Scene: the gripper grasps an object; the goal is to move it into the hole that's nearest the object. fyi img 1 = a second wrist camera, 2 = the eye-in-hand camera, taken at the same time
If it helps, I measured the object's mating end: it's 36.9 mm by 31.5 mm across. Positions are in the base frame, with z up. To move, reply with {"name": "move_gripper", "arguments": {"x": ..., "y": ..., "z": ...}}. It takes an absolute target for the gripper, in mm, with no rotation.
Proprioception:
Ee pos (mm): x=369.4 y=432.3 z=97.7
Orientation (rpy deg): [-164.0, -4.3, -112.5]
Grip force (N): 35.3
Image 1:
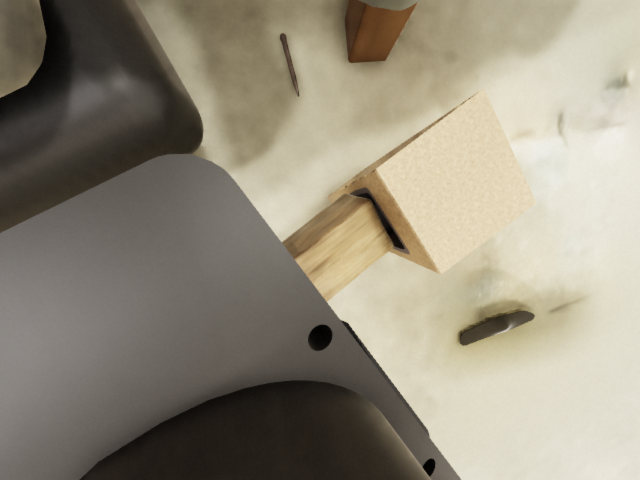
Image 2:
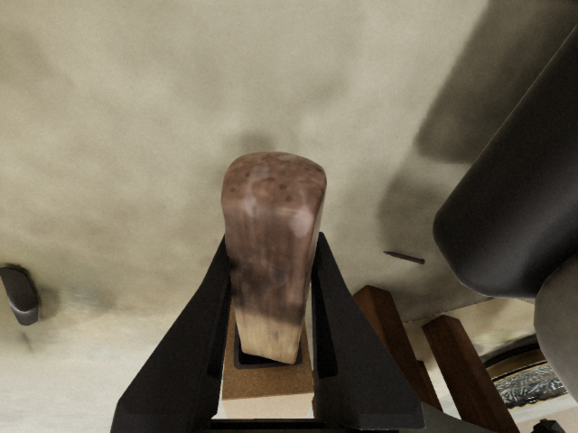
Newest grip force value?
35.3 N
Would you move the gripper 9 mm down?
{"name": "move_gripper", "arguments": {"x": 369.4, "y": 432.3, "z": 88.7}}
